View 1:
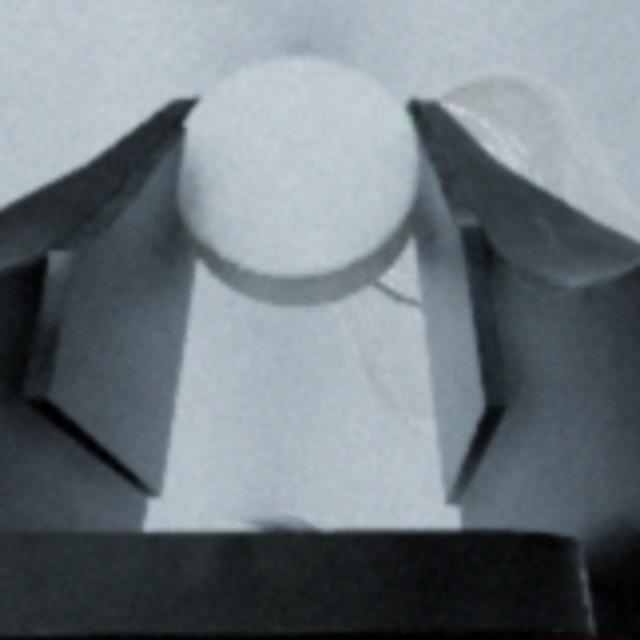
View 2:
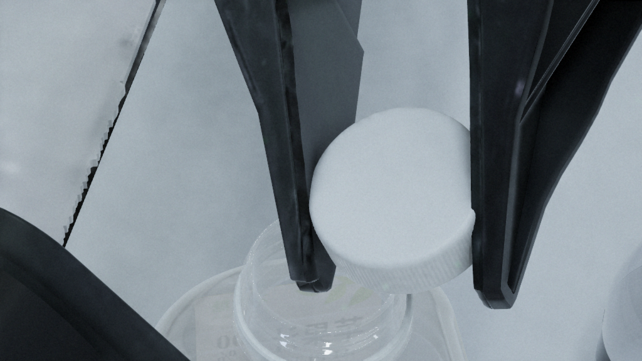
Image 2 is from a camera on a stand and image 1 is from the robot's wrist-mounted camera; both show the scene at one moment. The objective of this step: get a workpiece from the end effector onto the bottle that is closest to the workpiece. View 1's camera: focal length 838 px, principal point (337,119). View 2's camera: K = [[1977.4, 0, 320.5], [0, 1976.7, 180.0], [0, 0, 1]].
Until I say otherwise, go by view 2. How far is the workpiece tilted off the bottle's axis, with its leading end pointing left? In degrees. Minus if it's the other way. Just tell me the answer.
-17
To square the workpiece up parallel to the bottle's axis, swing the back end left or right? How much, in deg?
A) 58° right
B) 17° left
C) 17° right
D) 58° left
C
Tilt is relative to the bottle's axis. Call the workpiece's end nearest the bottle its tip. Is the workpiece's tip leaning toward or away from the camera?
It's leaning away from the camera.
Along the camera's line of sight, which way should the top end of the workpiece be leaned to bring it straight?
Away from the camera
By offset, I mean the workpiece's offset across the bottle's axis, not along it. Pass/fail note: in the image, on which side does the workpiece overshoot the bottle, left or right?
Right
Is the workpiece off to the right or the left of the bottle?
It's off to the right.
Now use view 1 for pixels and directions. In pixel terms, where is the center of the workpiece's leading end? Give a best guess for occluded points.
(300,192)
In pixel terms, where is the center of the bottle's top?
(428,191)
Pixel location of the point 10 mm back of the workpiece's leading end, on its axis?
(297,164)
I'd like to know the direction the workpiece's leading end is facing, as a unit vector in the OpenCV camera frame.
[0.02, 0.52, 0.86]
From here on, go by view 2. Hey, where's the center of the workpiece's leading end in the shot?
(410,212)
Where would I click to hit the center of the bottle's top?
(324,268)
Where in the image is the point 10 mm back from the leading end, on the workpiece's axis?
(398,189)
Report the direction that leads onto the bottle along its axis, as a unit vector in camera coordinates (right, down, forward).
[-0.02, 0.62, 0.78]
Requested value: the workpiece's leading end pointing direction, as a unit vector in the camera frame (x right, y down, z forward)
[0.29, 0.48, 0.83]
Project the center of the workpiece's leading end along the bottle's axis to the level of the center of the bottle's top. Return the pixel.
(405,270)
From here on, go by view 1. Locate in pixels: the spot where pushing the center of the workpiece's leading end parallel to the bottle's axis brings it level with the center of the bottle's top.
(337,219)
